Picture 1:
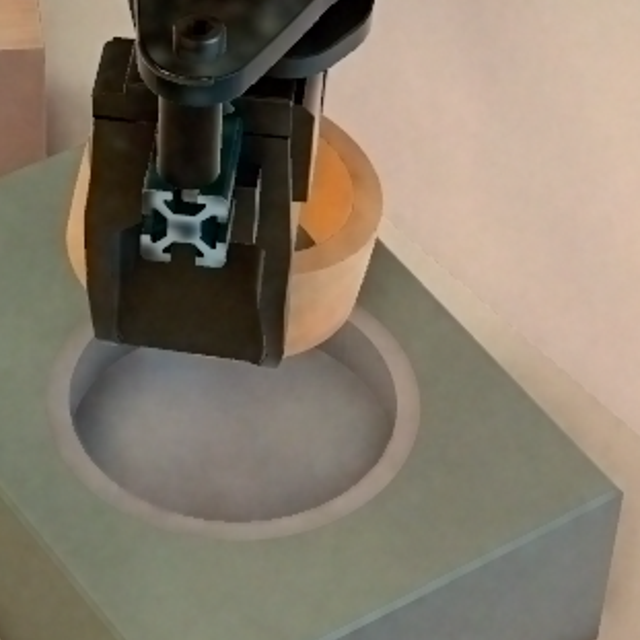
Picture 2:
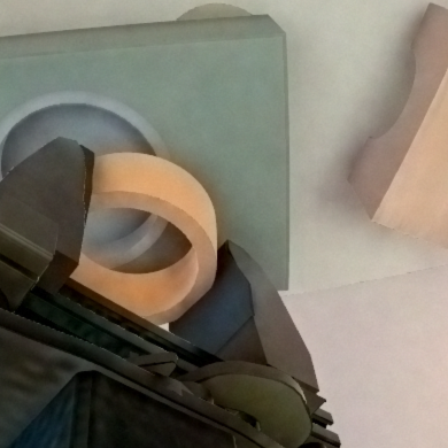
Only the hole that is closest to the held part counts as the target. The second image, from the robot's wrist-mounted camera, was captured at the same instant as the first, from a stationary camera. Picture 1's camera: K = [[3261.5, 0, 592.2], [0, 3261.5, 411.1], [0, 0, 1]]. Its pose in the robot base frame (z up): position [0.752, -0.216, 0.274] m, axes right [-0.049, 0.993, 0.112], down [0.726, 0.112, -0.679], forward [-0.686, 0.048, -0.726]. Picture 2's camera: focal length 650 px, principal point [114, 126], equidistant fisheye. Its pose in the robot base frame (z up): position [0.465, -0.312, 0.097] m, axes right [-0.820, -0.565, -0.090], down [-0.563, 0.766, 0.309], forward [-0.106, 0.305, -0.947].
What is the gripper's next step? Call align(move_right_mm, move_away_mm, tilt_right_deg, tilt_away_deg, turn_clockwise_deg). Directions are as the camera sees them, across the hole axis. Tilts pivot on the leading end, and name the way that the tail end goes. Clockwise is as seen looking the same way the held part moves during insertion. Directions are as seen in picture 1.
align(3.6, -15.3, -10, -4, 0)
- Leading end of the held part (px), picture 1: [213, 258]
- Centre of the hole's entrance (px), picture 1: [234, 398]
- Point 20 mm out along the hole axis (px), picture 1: [238, 295]
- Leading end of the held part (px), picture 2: [131, 224]
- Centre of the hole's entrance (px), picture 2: [76, 186]
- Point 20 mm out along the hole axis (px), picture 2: [63, 221]
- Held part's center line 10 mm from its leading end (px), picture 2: [127, 250]
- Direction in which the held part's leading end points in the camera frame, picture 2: [0.11, -0.48, 0.87]
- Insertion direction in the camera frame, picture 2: [0.09, -0.31, 0.95]
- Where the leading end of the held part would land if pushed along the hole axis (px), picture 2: [134, 204]
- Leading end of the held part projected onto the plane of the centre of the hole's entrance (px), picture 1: [211, 317]
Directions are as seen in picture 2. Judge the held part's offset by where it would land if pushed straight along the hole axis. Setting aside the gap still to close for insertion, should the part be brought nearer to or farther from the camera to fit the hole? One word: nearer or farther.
nearer
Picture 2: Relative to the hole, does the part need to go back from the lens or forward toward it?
Forward toward the lens, 1 mm.
